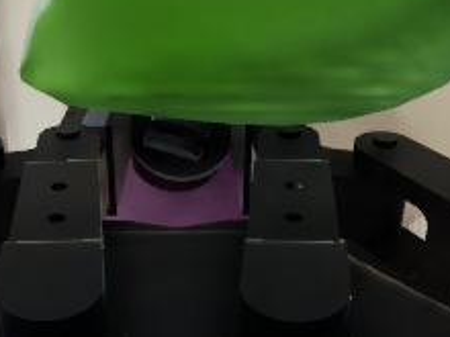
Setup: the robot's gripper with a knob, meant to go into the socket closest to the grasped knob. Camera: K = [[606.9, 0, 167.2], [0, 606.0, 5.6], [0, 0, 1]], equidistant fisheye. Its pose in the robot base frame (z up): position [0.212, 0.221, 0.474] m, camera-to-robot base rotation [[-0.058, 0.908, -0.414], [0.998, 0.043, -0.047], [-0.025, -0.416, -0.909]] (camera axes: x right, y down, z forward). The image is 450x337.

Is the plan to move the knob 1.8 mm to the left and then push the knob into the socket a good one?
Yes. It's already straight, so go ahead.
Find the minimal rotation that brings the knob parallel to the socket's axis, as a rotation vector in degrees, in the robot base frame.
[0, 1, 0]
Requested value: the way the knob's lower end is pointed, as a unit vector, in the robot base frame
[0.01, 0.01, -1.00]
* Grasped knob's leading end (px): (181, 136)
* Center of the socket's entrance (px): (175, 149)
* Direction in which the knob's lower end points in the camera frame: [0.03, 0.43, 0.90]
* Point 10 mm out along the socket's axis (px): (175, 143)
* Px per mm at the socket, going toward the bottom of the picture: 3.1
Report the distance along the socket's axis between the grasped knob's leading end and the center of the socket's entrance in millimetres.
Hard to tell when looking along the axis: roughly 14 to 34 mm. A side view would settle it.
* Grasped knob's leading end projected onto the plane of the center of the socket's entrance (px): (181, 150)
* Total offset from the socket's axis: 1.8 mm
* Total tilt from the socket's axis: 1°
